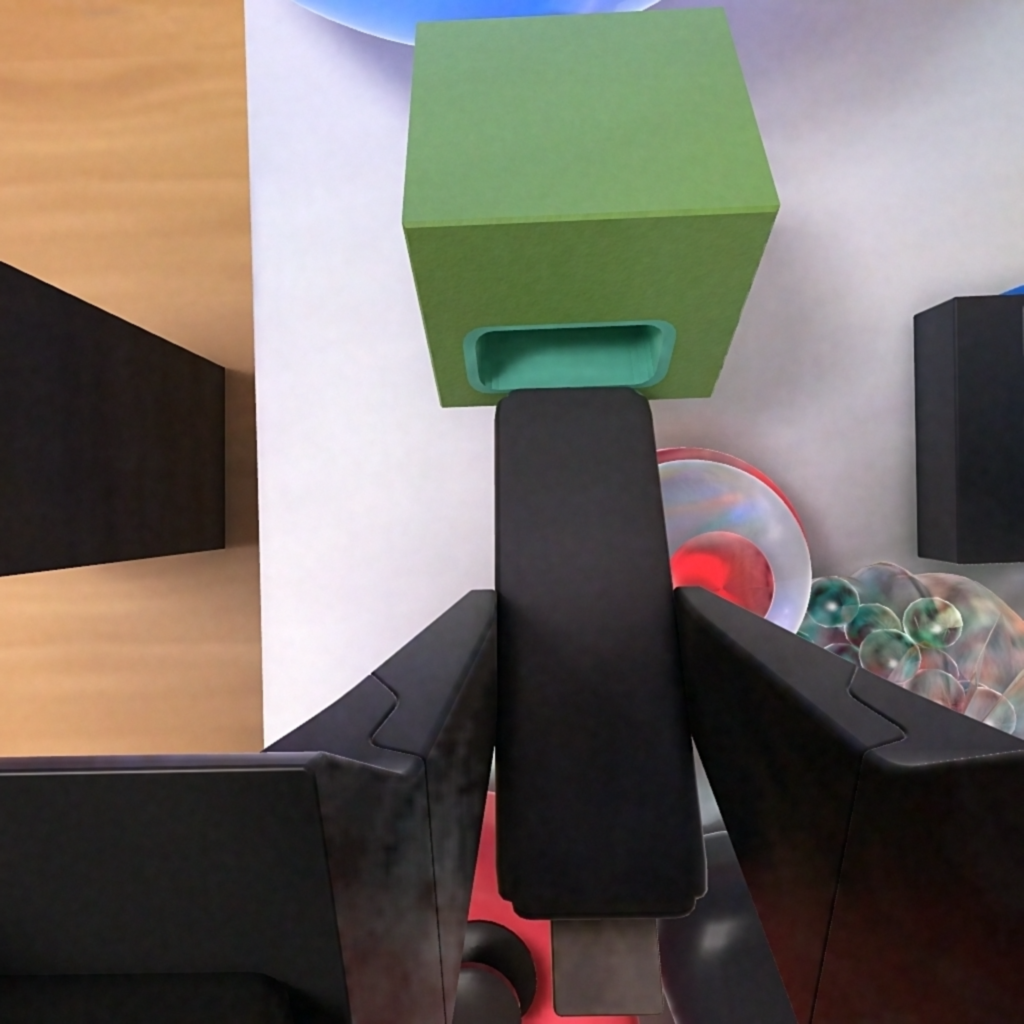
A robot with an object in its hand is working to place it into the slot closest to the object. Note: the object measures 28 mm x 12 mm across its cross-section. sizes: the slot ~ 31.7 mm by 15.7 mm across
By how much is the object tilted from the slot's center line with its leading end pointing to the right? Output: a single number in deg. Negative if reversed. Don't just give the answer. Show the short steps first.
Leading end at (570, 400)
50 mm back along its center line: (586, 669)
If it were straight, that would be at (590, 667)
The difference has a component of 3.8 px to the left
At about 6.58 px/mm, that's 3.8 / 6.58 = 0.6 mm
Its rear end leans asin(0.6 / 50) = 1° that way, so its leading end points to the right
Final answer: 1
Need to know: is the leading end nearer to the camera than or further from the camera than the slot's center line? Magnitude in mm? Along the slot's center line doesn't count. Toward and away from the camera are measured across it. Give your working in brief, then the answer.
Leading end at (570, 400), slot at (568, 359)
Gap along the axis ≈ 1.6 mm
Pushed straight in, it lands at (569, 393)
Its miss has a component of 33.9 px further from the camera
Scale that way ≈ 3.5 px/mm
Offset = 33.9 / 3.5 = 9.7 mm
Final answer: further, 9.7 mm
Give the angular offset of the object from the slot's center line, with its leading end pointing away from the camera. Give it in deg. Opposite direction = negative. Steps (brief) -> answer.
If it were straight, the object would be seen about 54° from end-on
It's seen about 55° from end-on
Its rear end leans 55 - 54 = 1° further from the camera, so its leading end points nearer to the camera
Final answer: -1
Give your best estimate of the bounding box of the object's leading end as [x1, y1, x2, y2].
[506, 380, 638, 418]
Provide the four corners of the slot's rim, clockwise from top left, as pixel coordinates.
(473, 331), (667, 323), (653, 383), (480, 390)
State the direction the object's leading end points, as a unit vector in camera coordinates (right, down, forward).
[-0.01, -0.90, 0.44]
